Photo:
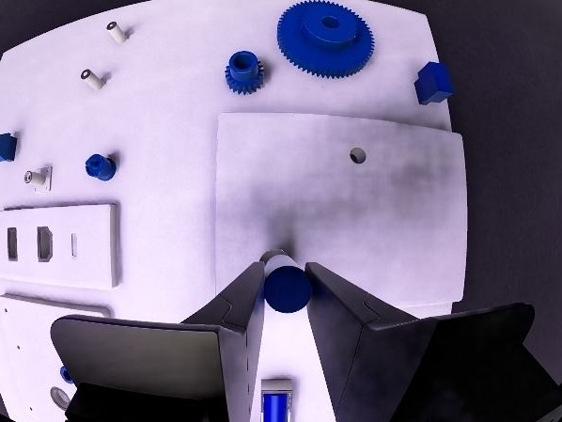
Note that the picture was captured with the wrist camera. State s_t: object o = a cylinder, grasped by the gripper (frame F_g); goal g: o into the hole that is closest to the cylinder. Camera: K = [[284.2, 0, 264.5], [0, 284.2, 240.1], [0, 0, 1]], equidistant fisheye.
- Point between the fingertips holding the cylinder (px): (280, 274)
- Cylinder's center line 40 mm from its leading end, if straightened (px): (287, 287)
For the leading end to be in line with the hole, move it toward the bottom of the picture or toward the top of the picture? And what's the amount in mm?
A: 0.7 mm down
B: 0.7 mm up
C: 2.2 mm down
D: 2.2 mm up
D
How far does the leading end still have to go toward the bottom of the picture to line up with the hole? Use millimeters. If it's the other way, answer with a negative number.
-2.2
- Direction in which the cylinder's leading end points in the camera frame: [0.01, -0.02, 1.00]
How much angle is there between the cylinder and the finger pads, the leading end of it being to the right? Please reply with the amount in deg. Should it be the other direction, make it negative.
2
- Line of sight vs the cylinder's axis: 8 degrees
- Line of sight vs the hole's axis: 8 degrees
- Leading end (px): (280, 270)
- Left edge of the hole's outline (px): (258, 265)
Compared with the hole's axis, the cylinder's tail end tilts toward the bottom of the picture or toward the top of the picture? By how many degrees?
Up, 1 degree
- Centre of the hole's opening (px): (275, 265)
